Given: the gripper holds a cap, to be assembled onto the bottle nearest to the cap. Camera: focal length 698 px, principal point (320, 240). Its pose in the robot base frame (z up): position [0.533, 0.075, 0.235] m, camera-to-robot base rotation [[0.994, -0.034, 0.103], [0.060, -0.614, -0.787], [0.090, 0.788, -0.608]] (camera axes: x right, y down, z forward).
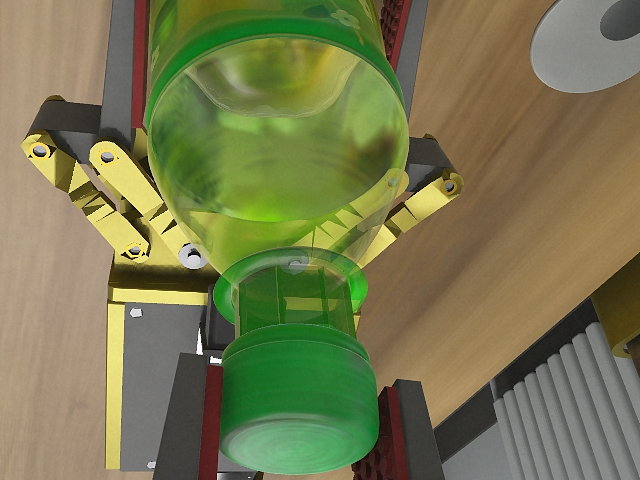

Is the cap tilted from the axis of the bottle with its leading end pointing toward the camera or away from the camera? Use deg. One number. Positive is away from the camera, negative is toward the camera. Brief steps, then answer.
If it were straight, the cap would be seen about 62° from end-on
It's seen about 61° from end-on
Its tail end leans 62 - 61 = 1° toward the camera, so its leading end points away from the camera
Final answer: 1
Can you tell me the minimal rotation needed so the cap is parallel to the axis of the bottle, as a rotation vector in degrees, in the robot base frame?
[1, 4, 0]
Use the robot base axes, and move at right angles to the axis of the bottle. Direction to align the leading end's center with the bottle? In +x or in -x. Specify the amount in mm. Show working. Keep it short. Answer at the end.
Move right ≈ 0.1 mm, along [1.00, 0.07, 0.00]
Move away from the camera ≈ 3.6 mm, along [0.07, -1.00, 0.00]
x: 0.1 × 1.0 + 3.6 × 0.07 = 0.4 mm
Final answer: +x, 0.4 mm
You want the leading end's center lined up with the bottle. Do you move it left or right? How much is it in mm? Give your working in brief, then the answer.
Leading end at (295, 361), bottle at (295, 354)
Gap along the axis ≈ 3.5 mm
Pushed straight on, it lands at (294, 345)
Its miss has a component of 0.5 px left
Scale that way ≈ 5.14 px/mm
Offset = 0.5 / 5.14 = 0.1 mm
Final answer: Right, 0.1 mm
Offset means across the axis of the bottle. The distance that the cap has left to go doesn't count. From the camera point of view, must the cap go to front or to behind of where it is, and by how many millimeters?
To behind, 3.6 mm
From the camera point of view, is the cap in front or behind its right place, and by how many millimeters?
In front, 3.6 mm
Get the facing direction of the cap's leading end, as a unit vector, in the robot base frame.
[0.08, -0.02, -1.00]
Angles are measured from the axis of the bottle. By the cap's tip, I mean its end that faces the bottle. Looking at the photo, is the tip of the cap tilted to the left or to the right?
To the right.
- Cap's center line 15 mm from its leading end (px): (295, 437)
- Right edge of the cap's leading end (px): (369, 360)
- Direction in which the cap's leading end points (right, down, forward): [-0.01, -0.78, 0.63]
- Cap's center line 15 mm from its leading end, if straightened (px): (301, 437)
